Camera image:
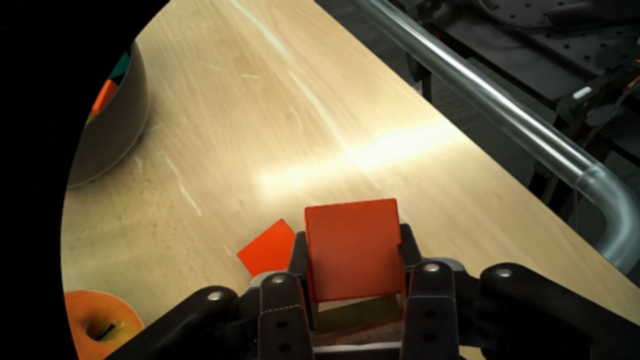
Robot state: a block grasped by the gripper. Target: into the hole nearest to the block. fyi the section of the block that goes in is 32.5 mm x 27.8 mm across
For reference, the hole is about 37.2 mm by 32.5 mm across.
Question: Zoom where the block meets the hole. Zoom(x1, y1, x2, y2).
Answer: zoom(240, 110, 490, 360)
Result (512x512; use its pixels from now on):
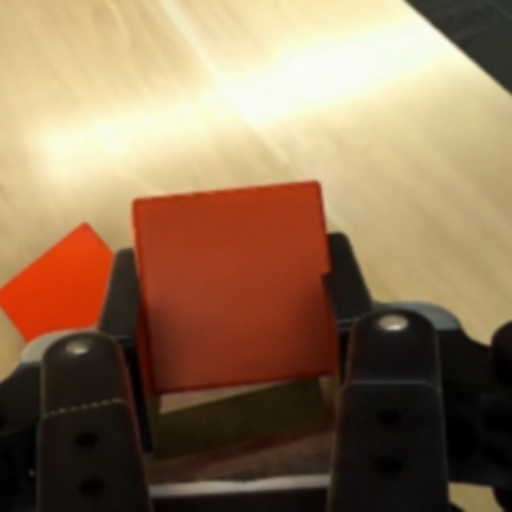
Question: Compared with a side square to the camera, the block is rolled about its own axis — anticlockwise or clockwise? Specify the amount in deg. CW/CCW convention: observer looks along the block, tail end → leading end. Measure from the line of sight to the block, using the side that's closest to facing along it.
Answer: 6° anticlockwise
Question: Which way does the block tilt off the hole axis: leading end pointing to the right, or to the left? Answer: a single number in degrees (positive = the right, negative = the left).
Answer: -9
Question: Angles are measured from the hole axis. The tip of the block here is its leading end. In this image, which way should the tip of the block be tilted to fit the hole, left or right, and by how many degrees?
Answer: Right, 9 degrees
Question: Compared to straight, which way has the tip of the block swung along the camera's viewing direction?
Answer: Toward the camera
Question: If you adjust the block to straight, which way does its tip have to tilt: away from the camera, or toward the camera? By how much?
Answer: Away from the camera, 7 degrees
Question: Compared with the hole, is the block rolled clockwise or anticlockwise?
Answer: anticlockwise
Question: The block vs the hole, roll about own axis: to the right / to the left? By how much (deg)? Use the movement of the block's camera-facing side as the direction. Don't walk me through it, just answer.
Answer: 11° right
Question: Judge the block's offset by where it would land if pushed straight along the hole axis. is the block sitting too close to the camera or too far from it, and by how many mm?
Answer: too close to the camera, 13.9 mm
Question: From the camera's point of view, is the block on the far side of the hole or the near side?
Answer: The near side
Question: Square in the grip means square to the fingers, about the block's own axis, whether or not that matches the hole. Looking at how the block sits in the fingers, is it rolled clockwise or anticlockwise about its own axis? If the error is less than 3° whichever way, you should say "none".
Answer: anticlockwise
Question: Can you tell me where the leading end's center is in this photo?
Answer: (239, 378)
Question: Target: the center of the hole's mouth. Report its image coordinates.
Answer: (228, 419)
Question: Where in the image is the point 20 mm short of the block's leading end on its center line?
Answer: (226, 265)
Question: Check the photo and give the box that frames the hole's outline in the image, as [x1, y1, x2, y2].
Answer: [123, 374, 327, 470]
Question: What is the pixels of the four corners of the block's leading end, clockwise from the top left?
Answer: (146, 380), (313, 361), (346, 374), (151, 397)
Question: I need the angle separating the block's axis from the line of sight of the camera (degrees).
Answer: 84
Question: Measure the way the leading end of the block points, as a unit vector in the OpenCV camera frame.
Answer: [0.11, 0.98, -0.14]
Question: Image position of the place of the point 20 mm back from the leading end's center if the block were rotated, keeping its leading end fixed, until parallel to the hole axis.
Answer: (209, 269)
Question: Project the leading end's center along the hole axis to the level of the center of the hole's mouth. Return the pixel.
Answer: (254, 434)
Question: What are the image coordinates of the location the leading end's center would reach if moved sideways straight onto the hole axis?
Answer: (213, 367)
